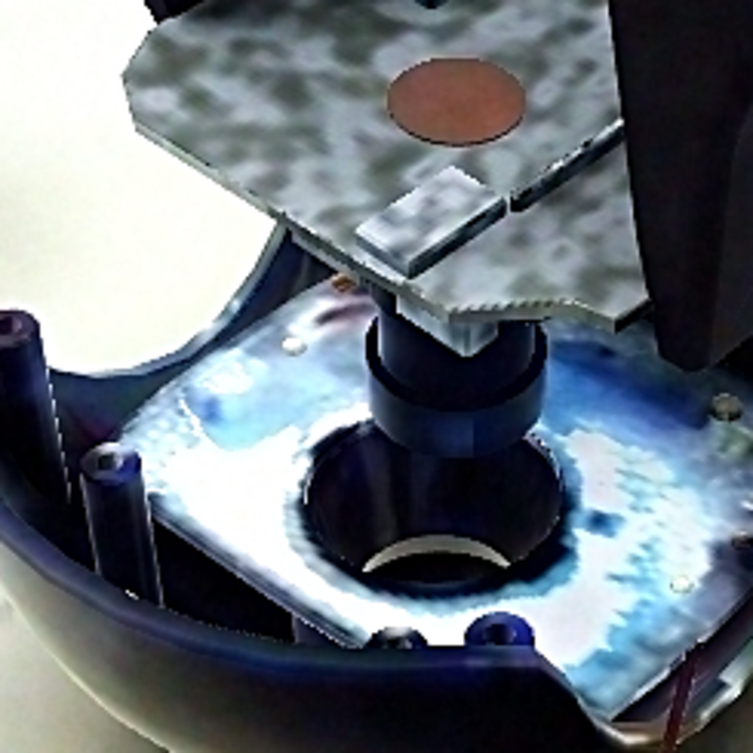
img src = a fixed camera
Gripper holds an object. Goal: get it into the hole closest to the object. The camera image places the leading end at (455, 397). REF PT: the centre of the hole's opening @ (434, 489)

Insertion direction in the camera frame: [-0.02, 0.73, 0.69]
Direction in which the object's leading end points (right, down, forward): [-0.04, 0.68, 0.74]
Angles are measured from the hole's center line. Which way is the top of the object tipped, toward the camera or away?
toward
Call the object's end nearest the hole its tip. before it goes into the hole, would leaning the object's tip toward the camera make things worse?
no
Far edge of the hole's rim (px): (432, 404)
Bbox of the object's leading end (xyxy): [366, 335, 544, 461]
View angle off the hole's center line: 46 degrees
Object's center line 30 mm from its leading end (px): (456, 134)
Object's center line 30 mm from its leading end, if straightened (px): (450, 119)
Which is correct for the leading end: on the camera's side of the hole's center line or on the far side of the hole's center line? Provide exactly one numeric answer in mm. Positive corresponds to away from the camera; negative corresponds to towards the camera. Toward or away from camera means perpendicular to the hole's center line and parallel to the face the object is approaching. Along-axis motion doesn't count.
1.5
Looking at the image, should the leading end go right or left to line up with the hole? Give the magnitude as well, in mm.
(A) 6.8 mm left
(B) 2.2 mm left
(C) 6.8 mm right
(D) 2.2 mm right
B
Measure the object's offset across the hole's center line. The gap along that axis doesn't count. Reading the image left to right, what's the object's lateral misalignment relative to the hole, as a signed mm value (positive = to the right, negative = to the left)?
+2.2 mm
